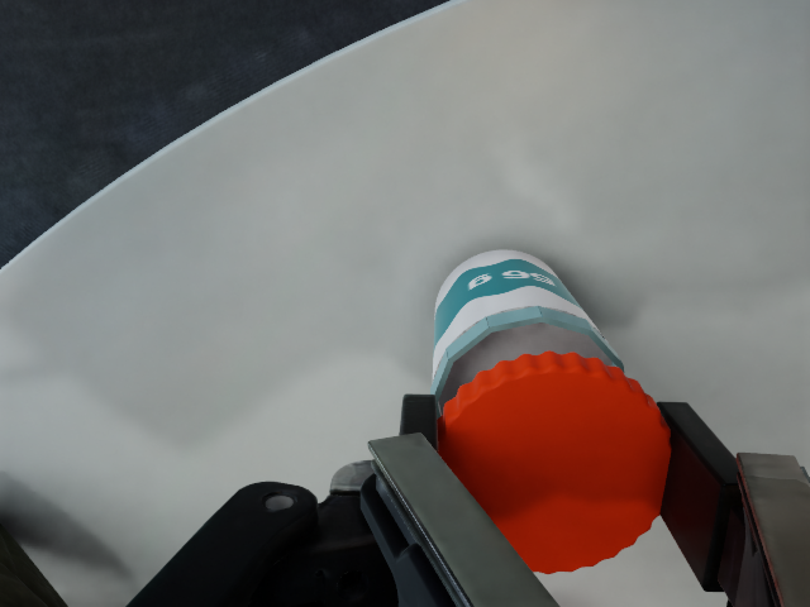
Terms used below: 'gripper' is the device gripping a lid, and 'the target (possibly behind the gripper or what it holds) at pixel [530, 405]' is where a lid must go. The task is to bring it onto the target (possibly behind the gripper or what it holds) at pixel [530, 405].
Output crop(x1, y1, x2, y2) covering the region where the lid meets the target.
crop(300, 177, 730, 607)
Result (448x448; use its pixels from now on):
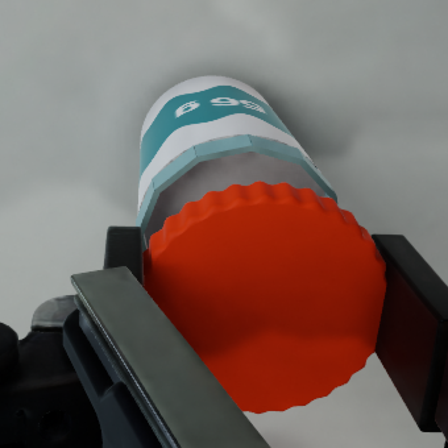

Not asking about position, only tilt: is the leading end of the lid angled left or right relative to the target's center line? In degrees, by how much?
Right, 1.1 degrees

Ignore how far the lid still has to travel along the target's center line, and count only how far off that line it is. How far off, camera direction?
4 mm too far from the camera.

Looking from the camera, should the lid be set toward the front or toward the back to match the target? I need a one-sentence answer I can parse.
It should be set toward the front.

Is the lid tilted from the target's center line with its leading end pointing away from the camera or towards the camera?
Away

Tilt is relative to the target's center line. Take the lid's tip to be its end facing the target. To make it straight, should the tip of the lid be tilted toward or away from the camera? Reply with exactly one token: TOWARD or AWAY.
TOWARD

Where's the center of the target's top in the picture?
(239, 238)

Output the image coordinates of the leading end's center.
(255, 291)

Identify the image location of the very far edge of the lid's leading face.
(286, 387)

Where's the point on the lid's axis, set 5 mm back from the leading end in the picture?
(259, 305)

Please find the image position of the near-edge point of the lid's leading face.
(222, 184)

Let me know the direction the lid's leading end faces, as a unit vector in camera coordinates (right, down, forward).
[0.02, -0.37, 0.93]

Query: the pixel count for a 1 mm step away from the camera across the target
3.8

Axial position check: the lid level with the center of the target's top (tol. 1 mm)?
No

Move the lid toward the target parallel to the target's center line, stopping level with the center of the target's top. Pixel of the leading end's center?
(243, 253)

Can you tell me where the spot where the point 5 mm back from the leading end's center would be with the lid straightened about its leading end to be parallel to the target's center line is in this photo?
(260, 306)
